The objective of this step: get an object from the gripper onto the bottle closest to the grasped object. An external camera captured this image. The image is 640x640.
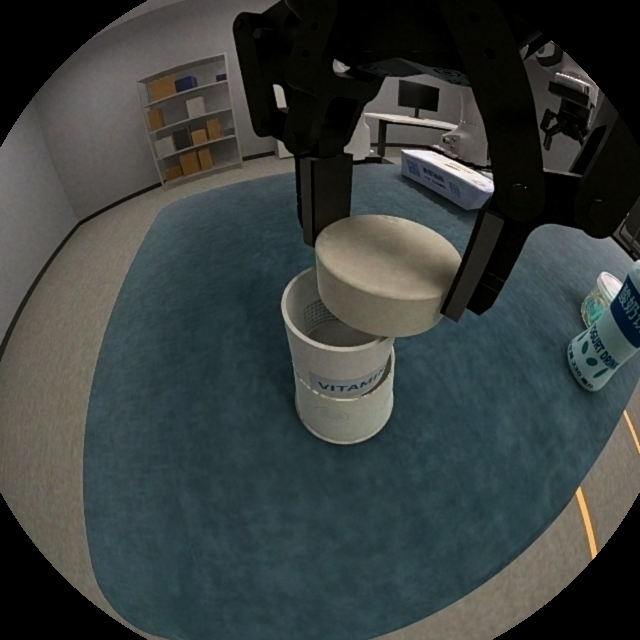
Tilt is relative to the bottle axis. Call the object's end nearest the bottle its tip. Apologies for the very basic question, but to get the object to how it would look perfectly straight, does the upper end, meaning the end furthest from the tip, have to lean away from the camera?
No
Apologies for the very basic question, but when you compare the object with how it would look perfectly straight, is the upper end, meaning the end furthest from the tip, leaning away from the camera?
Yes
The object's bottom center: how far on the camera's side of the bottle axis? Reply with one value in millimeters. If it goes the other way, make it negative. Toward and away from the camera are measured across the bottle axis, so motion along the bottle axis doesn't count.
-7.5
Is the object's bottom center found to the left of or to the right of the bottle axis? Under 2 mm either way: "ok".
Right
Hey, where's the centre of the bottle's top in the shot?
[342, 298]
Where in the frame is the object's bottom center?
[383, 285]
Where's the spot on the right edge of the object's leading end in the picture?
[445, 295]
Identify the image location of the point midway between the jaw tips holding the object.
[388, 260]
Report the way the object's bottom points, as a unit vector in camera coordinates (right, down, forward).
[0.01, 0.67, 0.74]
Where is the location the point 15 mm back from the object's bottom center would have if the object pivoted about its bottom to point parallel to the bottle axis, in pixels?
[389, 255]
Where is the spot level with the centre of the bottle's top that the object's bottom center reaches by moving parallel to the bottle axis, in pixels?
[382, 291]
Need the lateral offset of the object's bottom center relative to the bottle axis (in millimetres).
17.4 mm
